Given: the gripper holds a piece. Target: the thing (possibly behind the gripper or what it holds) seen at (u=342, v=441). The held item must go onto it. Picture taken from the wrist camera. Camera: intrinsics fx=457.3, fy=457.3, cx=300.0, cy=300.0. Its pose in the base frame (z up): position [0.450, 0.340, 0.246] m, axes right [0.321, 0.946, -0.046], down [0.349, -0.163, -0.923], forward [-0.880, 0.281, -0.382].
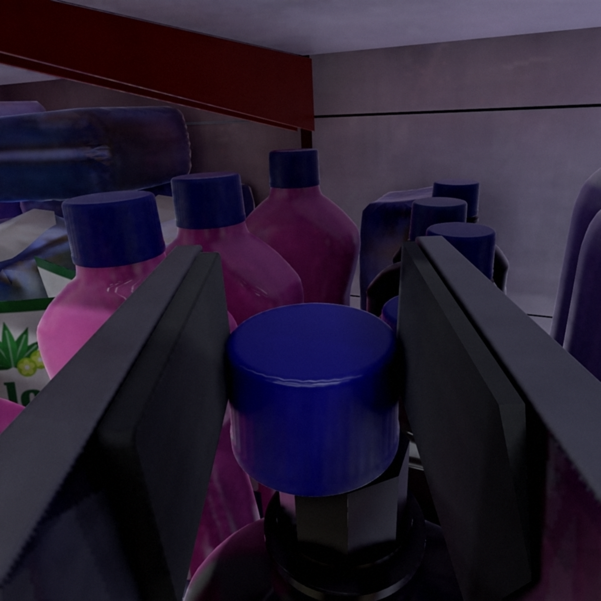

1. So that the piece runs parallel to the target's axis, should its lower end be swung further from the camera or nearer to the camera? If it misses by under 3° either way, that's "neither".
neither

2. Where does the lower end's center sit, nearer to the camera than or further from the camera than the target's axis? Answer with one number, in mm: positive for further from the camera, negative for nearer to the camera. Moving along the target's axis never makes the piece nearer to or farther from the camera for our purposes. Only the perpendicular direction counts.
+0.1

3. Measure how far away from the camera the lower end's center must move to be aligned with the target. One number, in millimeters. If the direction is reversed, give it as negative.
-0.1

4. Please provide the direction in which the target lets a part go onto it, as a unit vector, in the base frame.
[0.00, 0.00, -1.00]

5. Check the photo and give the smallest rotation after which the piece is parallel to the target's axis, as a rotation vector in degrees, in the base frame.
[0, -1, 0]

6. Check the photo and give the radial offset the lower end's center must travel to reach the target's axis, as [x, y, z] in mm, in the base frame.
[1.8, 4.4, 0.0]

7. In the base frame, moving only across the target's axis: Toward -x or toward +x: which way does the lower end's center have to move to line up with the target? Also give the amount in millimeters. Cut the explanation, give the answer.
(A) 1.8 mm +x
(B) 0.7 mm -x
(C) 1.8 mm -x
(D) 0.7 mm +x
A
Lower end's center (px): [314, 432]
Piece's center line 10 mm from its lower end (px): [312, 383]
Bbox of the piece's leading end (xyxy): [231, 386, 398, 497]
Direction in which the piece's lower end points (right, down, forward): [0.04, 0.92, 0.40]
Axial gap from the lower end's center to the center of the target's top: 1.9 mm
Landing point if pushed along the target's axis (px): [315, 441]
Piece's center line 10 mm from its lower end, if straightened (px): [312, 383]
